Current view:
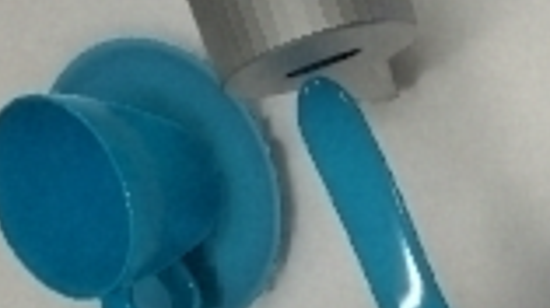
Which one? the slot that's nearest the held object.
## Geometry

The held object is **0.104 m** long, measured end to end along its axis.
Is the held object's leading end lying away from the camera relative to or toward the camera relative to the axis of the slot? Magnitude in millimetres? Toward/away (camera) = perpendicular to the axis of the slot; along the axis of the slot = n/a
Unclear from this view: somewhere between 8.0 mm toward and 4.0 mm away. A closer look or another angle would help.
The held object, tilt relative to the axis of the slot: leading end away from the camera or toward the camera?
Away
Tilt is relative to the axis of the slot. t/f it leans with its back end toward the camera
true
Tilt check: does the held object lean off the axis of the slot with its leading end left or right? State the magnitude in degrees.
Left, 5°
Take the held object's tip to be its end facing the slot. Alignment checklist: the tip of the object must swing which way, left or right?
right
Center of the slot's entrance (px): [323, 63]
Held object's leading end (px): [311, 79]
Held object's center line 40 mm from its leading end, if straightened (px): [385, 291]
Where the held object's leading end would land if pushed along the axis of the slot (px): [307, 68]
